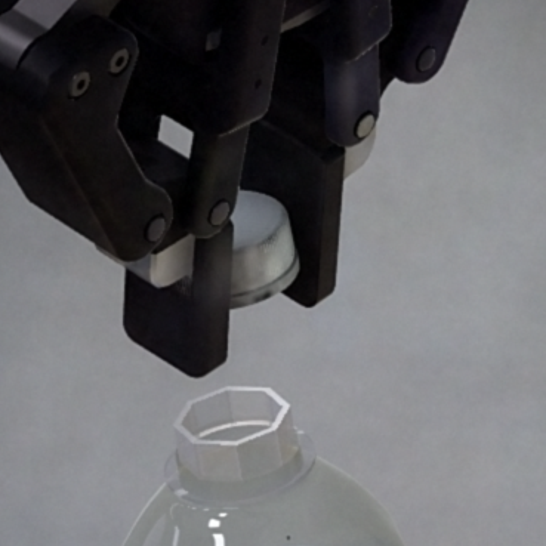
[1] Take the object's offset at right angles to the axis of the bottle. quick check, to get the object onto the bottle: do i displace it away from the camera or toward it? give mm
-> toward the camera, 5.3 mm

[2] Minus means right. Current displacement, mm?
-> -3.9 mm

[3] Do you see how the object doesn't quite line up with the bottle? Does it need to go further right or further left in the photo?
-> It needs to go further left.
